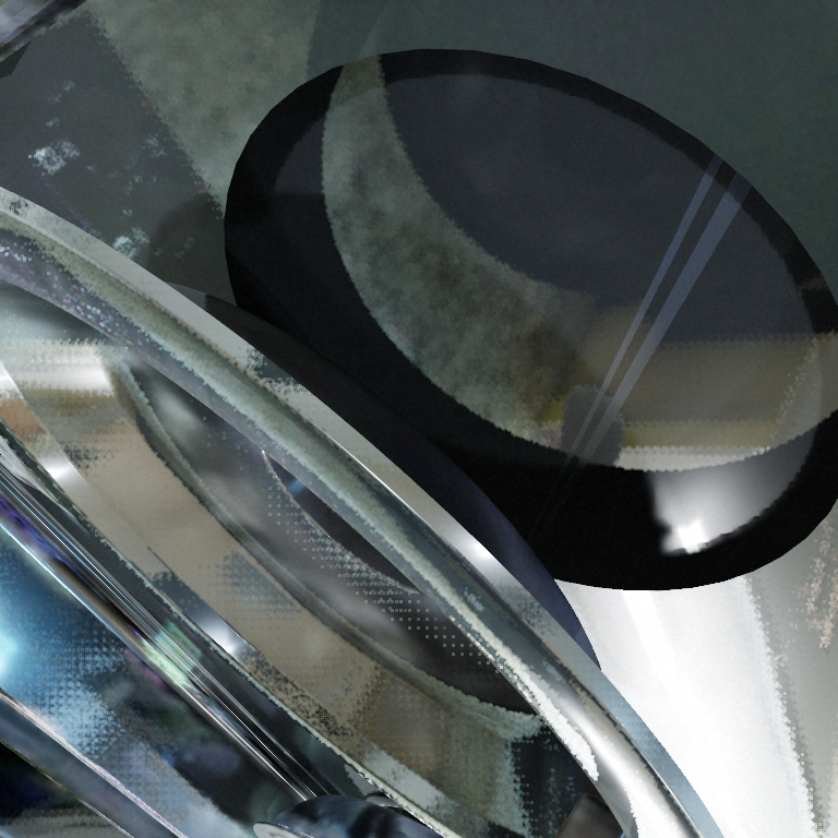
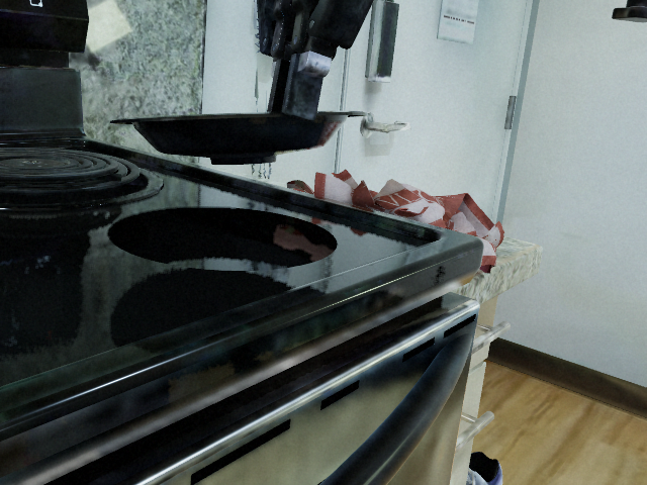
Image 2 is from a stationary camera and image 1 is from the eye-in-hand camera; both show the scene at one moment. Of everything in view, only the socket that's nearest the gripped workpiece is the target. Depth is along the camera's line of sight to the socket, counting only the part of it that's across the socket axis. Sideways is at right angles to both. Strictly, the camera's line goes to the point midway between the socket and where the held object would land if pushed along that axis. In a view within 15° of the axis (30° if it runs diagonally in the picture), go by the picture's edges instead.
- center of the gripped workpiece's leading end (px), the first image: (365, 494)
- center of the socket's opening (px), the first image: (492, 381)
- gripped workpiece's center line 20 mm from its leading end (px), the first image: (304, 564)
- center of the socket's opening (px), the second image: (225, 234)
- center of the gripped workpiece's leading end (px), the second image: (244, 162)
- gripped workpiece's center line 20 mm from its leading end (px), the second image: (242, 136)
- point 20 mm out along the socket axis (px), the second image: (226, 209)
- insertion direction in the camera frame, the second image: [-0.09, 0.96, 0.27]
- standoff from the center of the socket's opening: 54.6 mm
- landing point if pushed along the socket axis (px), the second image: (240, 232)
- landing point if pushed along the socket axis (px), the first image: (477, 339)
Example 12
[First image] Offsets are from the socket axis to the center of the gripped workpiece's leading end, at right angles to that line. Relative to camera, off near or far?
Near
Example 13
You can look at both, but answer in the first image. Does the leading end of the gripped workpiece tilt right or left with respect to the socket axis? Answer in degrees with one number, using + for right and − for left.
5.7
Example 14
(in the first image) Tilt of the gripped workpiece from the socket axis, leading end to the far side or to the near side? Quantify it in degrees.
6.8° to the near side
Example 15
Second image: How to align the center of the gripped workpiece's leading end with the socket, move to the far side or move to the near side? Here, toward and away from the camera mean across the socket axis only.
near side
